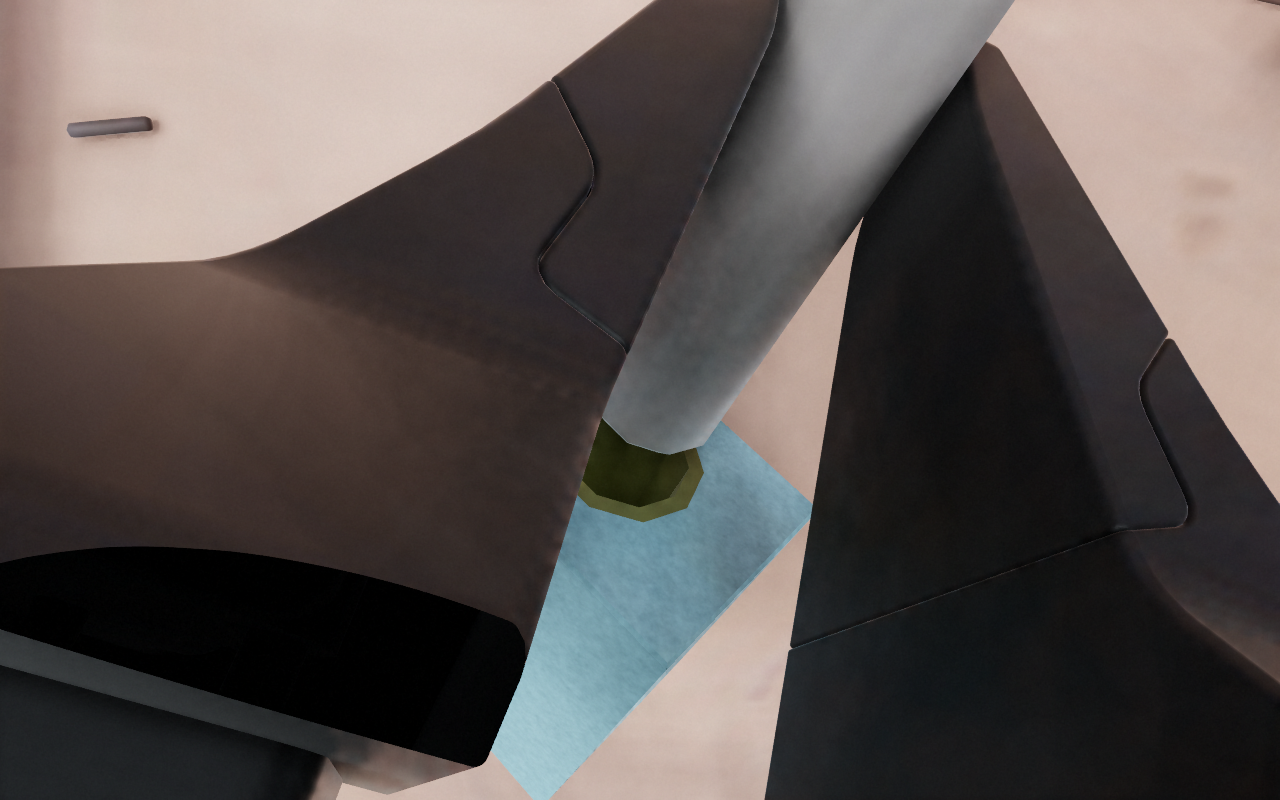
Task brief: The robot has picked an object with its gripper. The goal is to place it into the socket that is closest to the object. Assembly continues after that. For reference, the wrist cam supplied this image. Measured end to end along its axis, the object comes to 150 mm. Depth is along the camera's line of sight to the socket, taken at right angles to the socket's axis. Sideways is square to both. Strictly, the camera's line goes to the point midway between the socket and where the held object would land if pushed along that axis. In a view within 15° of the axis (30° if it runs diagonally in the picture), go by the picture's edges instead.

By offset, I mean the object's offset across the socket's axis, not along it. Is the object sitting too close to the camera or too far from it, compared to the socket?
Too far
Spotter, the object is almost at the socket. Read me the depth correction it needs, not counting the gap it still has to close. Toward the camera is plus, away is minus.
+2.8 mm
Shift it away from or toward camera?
Toward
